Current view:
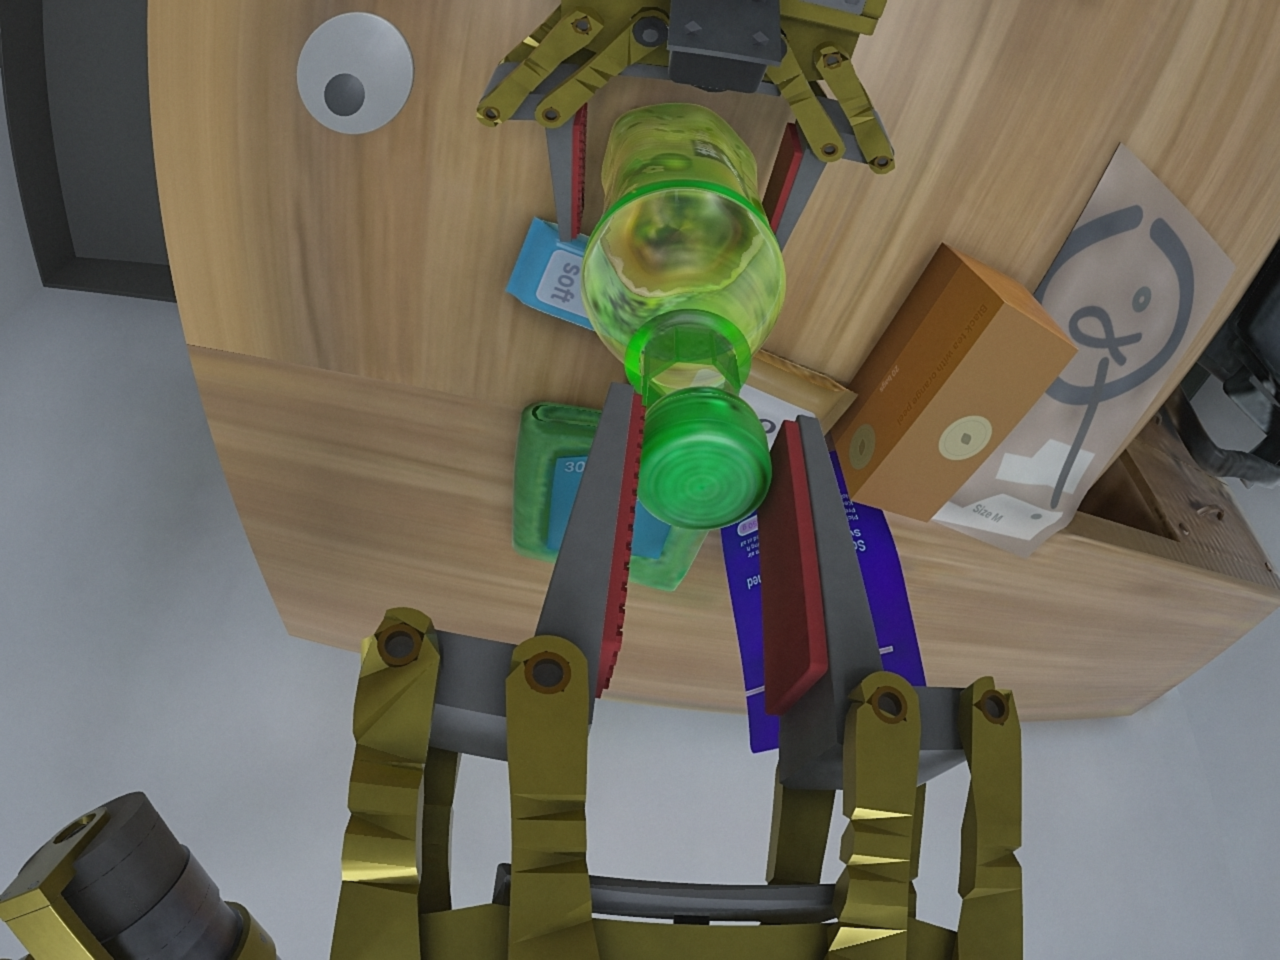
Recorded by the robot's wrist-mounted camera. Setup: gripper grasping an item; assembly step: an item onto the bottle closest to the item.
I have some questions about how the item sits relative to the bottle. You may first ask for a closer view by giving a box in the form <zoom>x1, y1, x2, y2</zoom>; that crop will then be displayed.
<zoom>560, 270, 790, 500</zoom>
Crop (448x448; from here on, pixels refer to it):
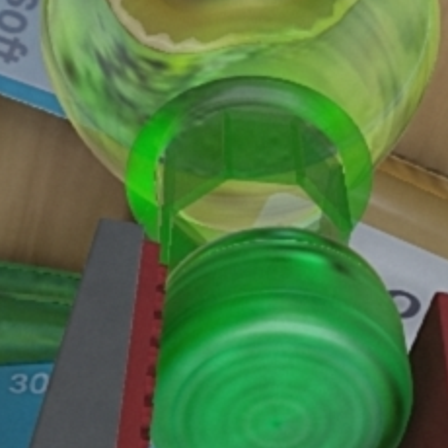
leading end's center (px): [273, 325]
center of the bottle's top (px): [253, 249]
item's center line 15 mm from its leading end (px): [276, 410]
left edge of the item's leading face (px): [154, 330]
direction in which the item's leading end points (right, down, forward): [0.05, -0.67, 0.74]
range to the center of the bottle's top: 14.5 cm

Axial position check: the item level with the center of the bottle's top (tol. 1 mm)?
no
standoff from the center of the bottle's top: 9.8 mm
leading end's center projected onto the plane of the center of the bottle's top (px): [269, 271]
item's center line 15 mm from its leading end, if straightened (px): [279, 418]

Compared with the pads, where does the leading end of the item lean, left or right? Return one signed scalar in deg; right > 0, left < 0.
0

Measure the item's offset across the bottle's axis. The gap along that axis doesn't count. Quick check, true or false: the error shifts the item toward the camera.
False

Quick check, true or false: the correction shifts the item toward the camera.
True

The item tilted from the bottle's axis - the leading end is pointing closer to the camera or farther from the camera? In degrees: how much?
farther, 4 degrees
